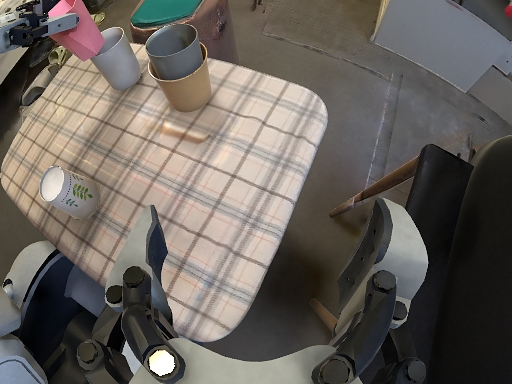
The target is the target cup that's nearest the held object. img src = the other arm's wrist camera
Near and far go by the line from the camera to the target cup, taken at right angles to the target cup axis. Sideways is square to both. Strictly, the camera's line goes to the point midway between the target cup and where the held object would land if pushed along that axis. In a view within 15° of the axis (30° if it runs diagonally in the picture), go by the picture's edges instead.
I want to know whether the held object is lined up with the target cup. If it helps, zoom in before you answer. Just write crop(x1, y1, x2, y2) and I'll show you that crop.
crop(10, 0, 150, 140)
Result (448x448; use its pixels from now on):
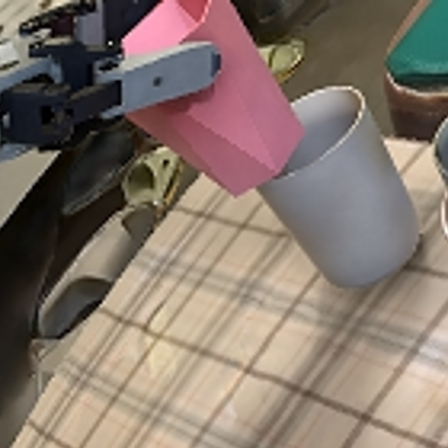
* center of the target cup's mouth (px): (301, 132)
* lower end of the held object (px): (261, 154)
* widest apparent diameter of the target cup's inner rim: 137 px
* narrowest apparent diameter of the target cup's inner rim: 62 px
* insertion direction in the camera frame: [0.01, 0.28, 0.96]
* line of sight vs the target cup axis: 60 deg
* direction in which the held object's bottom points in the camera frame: [0.08, 0.19, 0.98]
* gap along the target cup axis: 5 mm
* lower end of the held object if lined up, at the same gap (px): (297, 126)
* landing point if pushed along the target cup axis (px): (265, 160)
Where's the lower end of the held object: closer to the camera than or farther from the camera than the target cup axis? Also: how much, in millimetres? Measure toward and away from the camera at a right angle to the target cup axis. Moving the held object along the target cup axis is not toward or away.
Can't tell exactly from this view: probably between 9 mm closer and 7 mm farther. A closer look or another angle would help.
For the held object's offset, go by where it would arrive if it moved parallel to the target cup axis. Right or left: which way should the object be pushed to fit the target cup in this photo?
It should be pushed to the right.
